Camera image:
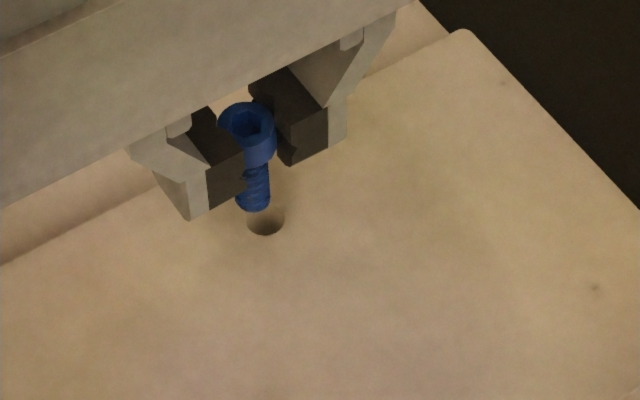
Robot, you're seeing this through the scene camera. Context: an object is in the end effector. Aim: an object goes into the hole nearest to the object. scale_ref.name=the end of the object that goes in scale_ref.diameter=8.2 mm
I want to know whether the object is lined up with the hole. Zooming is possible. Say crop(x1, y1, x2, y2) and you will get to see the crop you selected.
crop(180, 80, 380, 280)
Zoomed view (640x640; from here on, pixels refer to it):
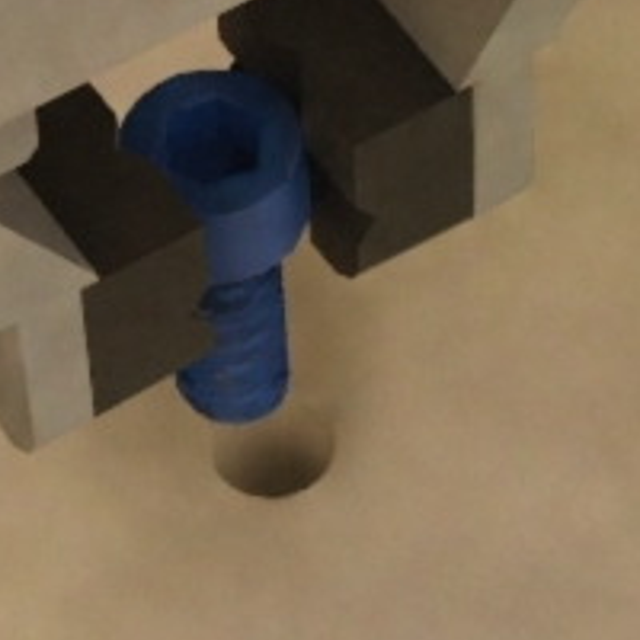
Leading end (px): (232, 379)
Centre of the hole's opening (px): (271, 443)
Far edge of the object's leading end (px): (229, 332)
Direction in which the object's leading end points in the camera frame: [0.03, 0.57, 0.82]
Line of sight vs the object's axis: 35°
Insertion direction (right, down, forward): [0.01, 0.57, 0.82]
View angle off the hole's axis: 34°
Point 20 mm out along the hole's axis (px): (261, 284)
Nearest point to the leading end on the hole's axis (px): (266, 361)
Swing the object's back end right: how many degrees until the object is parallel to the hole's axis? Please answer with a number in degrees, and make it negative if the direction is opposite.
+1
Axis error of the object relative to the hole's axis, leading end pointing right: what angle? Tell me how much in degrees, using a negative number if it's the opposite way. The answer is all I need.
+1
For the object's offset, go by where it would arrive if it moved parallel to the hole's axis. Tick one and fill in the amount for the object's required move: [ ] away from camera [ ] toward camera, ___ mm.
Away from camera, 1.3 mm
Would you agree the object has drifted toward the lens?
Yes
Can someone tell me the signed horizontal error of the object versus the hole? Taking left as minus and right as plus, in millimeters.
-2.5 mm
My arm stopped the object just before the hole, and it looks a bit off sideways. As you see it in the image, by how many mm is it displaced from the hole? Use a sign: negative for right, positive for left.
+2.5 mm
